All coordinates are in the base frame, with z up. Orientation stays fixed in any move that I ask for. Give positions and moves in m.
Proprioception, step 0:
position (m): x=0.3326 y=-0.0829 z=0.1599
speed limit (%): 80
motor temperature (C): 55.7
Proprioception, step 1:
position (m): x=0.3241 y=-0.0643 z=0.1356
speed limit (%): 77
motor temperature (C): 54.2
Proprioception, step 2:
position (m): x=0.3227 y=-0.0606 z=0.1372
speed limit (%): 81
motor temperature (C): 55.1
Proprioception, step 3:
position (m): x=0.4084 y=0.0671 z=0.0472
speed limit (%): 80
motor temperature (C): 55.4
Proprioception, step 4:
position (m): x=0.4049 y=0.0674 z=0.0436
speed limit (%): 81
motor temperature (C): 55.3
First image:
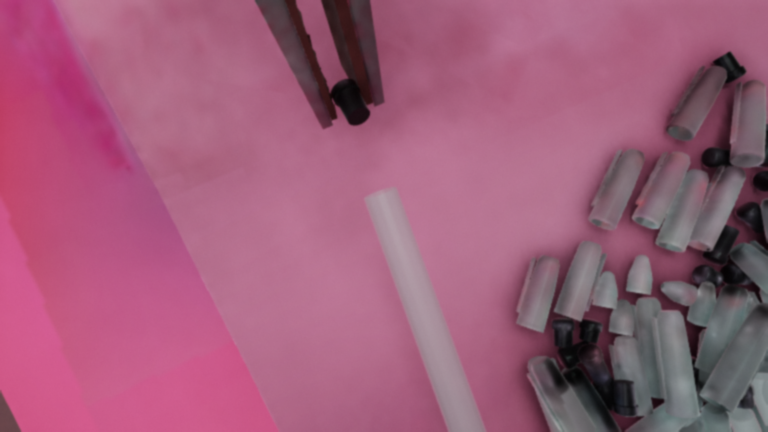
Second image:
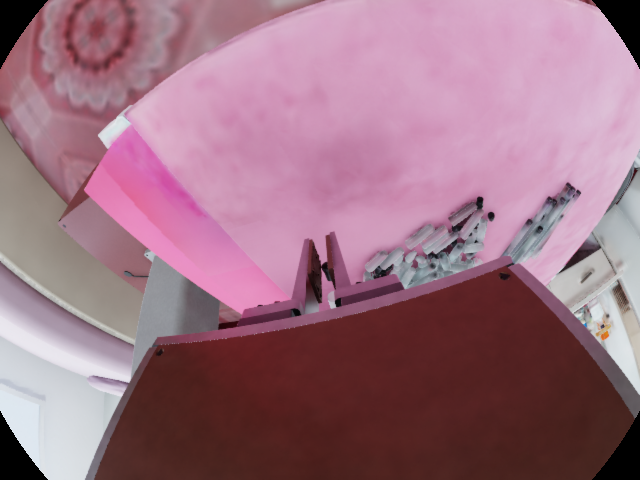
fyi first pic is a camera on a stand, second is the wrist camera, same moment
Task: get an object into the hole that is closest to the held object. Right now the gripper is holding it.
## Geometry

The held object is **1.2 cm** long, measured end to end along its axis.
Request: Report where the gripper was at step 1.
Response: x=0.3241 y=-0.0643 z=0.1356
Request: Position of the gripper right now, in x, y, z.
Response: x=0.4049 y=0.0674 z=0.0436
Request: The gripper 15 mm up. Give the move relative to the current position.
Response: x=0.0000 y=0.0000 z=0.0150
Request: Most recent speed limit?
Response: 81%
